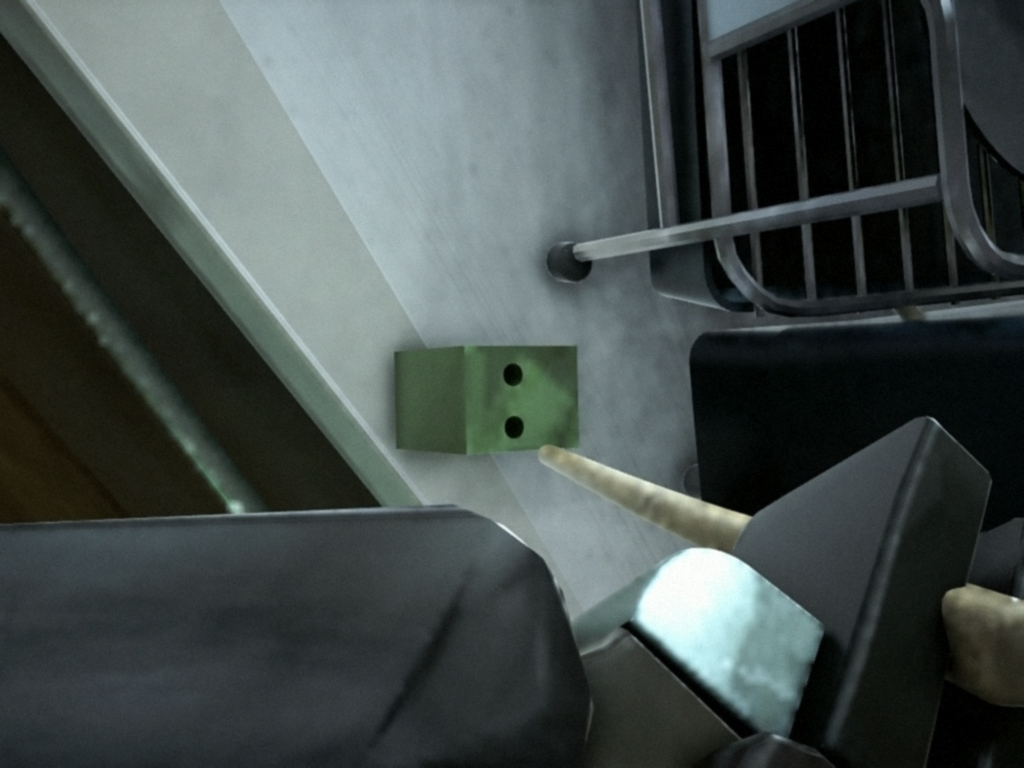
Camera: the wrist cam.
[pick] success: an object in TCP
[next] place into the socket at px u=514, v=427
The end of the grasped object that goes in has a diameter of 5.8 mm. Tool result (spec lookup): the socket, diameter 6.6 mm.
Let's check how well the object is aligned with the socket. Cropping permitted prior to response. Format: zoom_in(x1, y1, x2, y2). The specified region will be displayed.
zoom_in(440, 340, 630, 530)
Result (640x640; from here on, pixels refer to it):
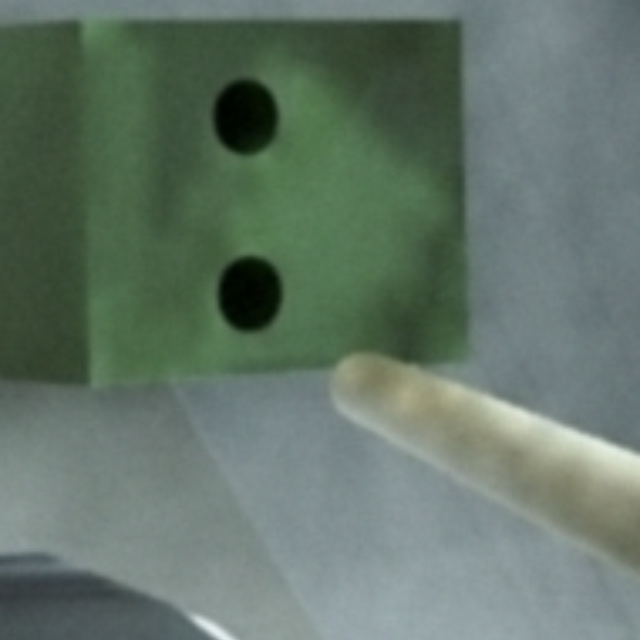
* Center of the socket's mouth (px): (250, 294)
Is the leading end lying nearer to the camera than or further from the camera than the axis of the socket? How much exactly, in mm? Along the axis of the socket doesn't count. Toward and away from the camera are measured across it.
Further, 3 mm
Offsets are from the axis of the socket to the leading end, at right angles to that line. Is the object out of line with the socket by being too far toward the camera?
No
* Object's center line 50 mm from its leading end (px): (452, 424)
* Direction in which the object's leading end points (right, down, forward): [-0.09, 0.01, 1.00]
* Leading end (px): (363, 385)
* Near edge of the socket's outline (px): (217, 292)
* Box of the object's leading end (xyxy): [329, 352, 396, 419]
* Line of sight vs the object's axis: 8°
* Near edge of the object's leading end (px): (328, 383)
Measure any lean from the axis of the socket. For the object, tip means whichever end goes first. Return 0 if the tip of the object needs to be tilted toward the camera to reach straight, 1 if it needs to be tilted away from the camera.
0
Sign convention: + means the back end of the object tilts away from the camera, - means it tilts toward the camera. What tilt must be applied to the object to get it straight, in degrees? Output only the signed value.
+27
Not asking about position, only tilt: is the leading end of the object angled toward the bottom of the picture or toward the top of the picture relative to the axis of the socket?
Up
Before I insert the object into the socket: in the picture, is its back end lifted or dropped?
Dropped
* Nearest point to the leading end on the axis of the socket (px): (336, 297)
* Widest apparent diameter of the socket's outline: 76 px
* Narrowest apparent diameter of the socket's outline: 65 px
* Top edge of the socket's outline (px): (252, 255)
